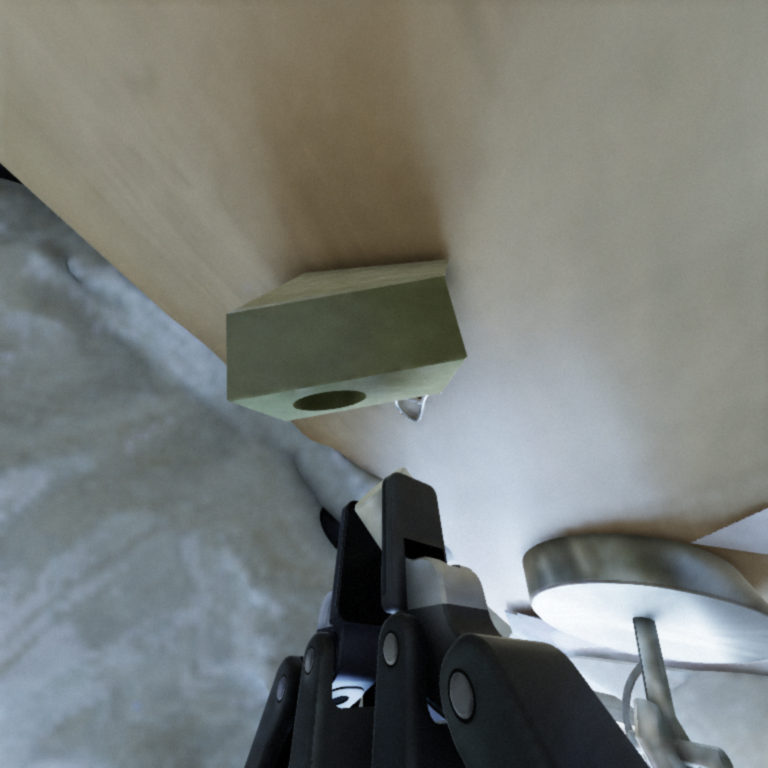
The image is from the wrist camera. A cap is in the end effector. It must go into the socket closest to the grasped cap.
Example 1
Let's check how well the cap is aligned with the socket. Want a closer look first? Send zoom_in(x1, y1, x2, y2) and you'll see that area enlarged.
zoom_in(220, 300, 450, 530)
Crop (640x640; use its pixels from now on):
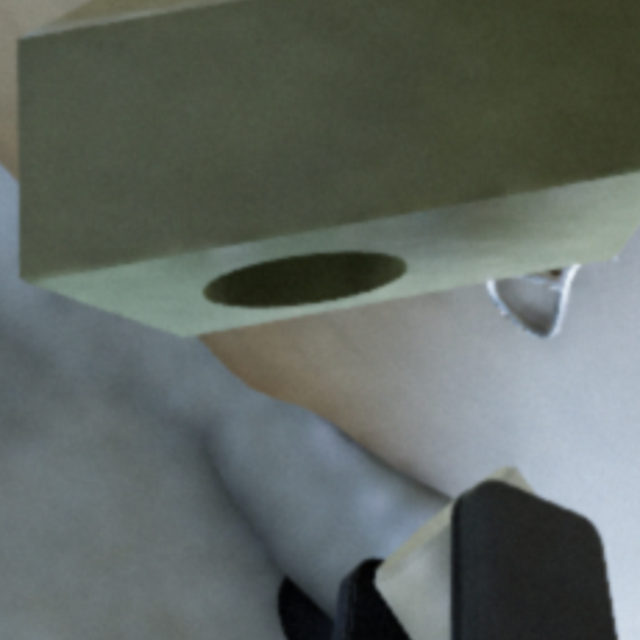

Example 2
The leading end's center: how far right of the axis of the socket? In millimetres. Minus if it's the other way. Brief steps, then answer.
Leading end at (443, 517), socket at (308, 282)
Gap along the axis ≈ 38.3 mm
Pushed straight in, it lands at (402, 268)
Its miss has a component of 95.4 px right
Scale that way ≈ 6.3 px/mm
Offset = 95.4 / 6.3 = 15.1 mm
Final answer: 15.1

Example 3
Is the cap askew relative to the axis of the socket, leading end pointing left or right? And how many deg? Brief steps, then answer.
Leading end at (443, 517)
10 mm back along its center line: (484, 576)
If it were straight, that would be at (455, 591)
The difference has a component of 31.5 px right
At about 6.96 px/mm, that's 31.5 / 6.96 = 4.5 mm
Its tail end leans asin(4.5 / 10) = 27° that way, so its leading end points left
Final answer: Left, 27 degrees
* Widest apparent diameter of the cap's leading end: 183 px
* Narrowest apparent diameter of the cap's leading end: 16 px
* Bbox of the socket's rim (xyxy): [202, 251, 408, 307]
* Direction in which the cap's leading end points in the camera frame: [-0.60, -0.77, 0.20]
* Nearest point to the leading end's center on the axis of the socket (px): (340, 538)
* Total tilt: 27 degrees
